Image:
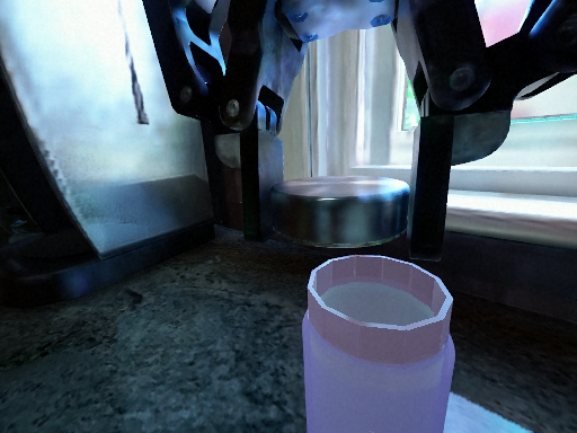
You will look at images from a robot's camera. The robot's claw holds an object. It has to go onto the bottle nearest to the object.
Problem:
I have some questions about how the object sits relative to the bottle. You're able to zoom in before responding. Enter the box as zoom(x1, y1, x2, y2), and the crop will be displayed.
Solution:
zoom(230, 90, 520, 380)
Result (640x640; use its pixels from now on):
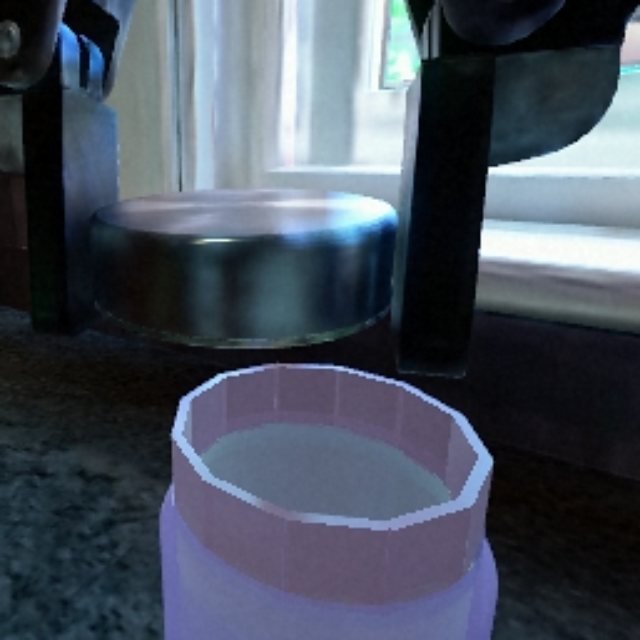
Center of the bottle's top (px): (318, 425)
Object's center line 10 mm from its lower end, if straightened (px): (234, 231)
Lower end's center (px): (235, 293)
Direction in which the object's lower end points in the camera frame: [0.05, 0.96, 0.28]
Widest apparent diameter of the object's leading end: 295 px
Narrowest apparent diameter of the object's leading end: 91 px
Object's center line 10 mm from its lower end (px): (235, 231)
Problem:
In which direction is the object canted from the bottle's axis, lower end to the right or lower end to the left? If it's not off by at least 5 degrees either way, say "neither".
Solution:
neither
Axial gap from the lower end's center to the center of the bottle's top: 13 mm
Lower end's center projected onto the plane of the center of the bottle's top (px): (235, 367)
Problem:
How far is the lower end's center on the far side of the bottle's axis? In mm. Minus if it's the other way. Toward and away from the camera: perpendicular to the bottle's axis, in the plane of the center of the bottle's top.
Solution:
16
